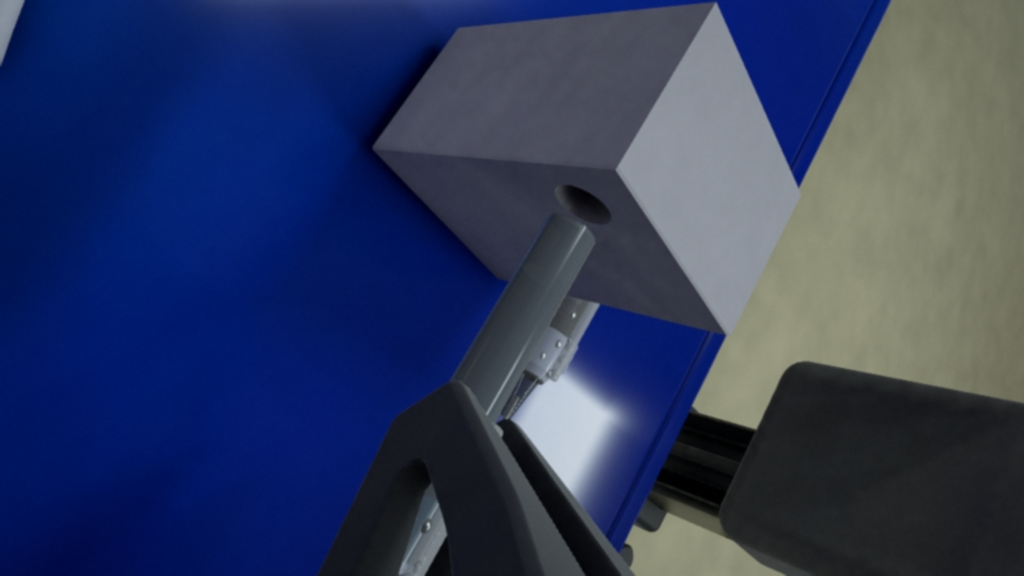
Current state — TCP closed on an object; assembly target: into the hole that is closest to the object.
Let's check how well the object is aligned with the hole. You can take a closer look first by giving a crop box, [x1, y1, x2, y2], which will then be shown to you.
[390, 110, 690, 410]
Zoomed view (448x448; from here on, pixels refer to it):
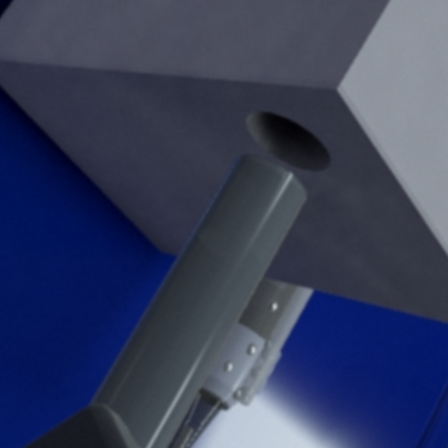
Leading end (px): [271, 178]
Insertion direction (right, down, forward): [0.50, -0.82, 0.28]
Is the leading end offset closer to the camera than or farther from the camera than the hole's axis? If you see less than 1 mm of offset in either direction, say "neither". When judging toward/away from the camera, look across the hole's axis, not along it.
Farther
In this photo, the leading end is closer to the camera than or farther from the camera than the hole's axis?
Farther
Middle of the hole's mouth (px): [288, 142]
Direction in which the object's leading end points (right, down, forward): [0.49, -0.83, 0.28]
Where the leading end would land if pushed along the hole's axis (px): [288, 148]
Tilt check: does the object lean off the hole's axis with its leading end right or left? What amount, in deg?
Left, 1°
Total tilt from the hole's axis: 1°
